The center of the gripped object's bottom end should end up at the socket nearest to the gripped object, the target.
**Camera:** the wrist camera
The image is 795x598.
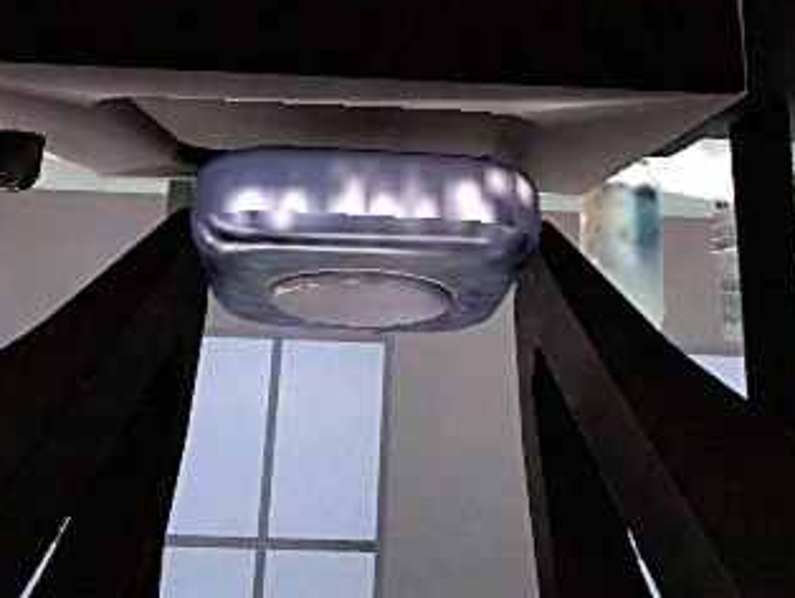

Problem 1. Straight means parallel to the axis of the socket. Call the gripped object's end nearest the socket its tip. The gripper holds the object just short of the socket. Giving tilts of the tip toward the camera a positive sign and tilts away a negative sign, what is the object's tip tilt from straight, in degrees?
-14°
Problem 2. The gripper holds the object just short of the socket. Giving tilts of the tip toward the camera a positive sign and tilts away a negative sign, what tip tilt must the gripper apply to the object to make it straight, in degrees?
+14°
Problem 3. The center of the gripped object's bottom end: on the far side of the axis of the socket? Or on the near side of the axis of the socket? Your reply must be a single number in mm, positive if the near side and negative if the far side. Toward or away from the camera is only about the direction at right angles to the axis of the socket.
-3
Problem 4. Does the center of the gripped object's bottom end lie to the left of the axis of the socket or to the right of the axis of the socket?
right
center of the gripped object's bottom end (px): (364,214)
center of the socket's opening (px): (326,148)
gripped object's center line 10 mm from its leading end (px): (360,294)
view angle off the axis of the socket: 81°
